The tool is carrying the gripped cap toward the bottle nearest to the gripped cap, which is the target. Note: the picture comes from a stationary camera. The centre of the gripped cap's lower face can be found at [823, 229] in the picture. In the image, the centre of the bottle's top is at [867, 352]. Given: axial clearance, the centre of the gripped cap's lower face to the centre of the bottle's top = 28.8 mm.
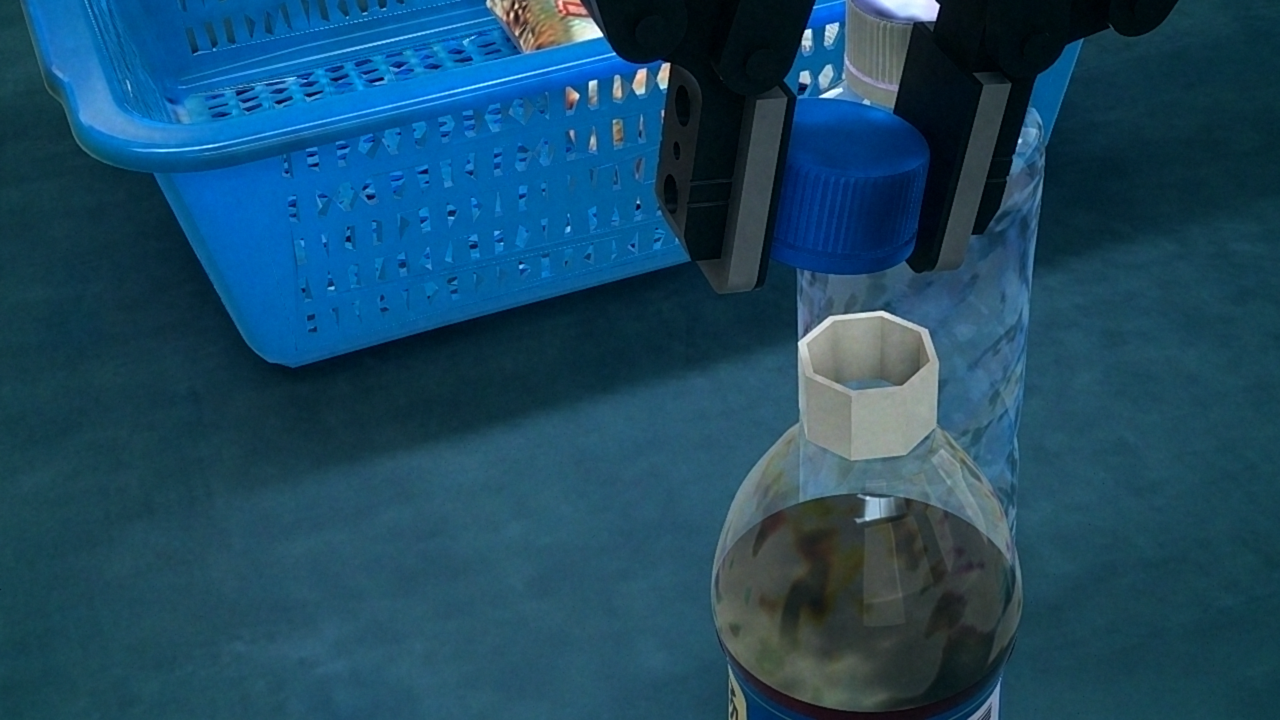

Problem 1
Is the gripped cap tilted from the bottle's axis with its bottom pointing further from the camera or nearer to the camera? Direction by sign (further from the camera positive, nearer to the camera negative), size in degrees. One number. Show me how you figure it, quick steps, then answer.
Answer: If it were straight, the gripped cap would be seen about 56° from end-on
It's seen about 63° from end-on
Its tail end leans 63 - 56 = 7° further from the camera, so its bottom points nearer to the camera
Answer: -7

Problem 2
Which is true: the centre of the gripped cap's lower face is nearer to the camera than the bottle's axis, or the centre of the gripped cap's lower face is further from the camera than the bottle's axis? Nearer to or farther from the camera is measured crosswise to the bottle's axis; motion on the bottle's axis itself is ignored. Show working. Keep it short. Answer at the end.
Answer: Bottom at [823, 229], bottle at [867, 352]
Gap along the axis ≈ 28.8 mm
Pushed straight on, it lands at [824, 365]
Its miss has a component of 13.4 px nearer to the camera
Scale that way ≈ 3.46 px/mm
Offset = 13.4 / 3.46 = 3.9 mm
Answer: Nearer

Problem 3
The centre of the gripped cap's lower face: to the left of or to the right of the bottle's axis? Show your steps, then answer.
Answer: Bottom at [823, 229], bottle at [867, 352]
Gap along the axis ≈ 28.8 mm
Pushed straight on, it lands at [824, 365]
Its miss has a component of 42.8 px to the left
Scale that way ≈ 5.69 px/mm
Offset = 42.8 / 5.69 = 7.5 mm
Answer: Left

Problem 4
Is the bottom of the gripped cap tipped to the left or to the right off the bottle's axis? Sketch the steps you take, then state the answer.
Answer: Bottom at [823, 229]
10 mm back along its center line: [833, 176]
If it were straight, that would be at [823, 179]
The difference has a component of 9.9 px to the right
At about 6.12 px/mm, that's 9.9 / 6.12 = 1.6 mm
Its tail end leans asin(1.6 / 10) = 9° that way, so its bottom points to the left
Answer: Left
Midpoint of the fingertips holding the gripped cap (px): [824, 221]
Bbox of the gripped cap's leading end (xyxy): [732, 187, 914, 276]
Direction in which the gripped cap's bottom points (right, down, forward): [-0.11, 0.84, 0.53]
